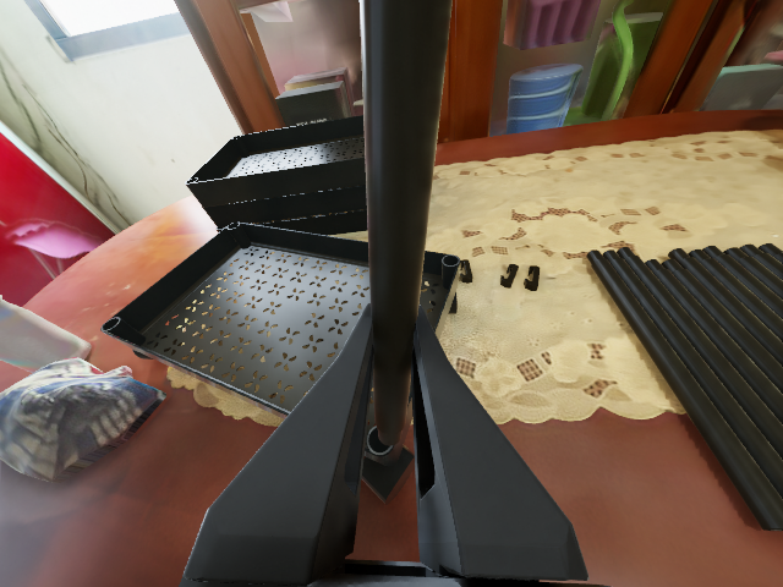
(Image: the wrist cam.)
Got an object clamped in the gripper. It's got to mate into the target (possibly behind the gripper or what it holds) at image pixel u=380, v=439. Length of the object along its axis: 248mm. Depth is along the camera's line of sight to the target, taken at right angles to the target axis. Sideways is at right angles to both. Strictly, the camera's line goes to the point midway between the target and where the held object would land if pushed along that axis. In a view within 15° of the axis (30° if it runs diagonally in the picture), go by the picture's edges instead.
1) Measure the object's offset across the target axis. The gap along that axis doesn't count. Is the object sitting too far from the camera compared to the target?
No
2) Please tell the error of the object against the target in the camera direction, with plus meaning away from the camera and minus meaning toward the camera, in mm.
-4.7 mm
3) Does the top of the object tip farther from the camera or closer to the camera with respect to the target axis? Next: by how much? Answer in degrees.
3° farther
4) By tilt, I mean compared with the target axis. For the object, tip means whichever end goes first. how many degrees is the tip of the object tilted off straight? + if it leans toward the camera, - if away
+3°
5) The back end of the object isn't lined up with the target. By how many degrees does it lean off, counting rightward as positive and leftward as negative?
+12°
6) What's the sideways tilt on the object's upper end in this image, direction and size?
Right, 12°
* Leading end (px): (389, 433)
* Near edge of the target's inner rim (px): (386, 450)
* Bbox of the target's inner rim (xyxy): [369, 427, 391, 452]
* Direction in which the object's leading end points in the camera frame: [-0.02, 0.78, 0.63]
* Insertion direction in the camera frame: [0.13, 0.67, 0.73]
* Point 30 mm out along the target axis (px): (371, 423)
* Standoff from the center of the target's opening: 13.8 mm
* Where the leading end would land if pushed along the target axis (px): (392, 440)
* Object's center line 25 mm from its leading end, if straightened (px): (382, 419)
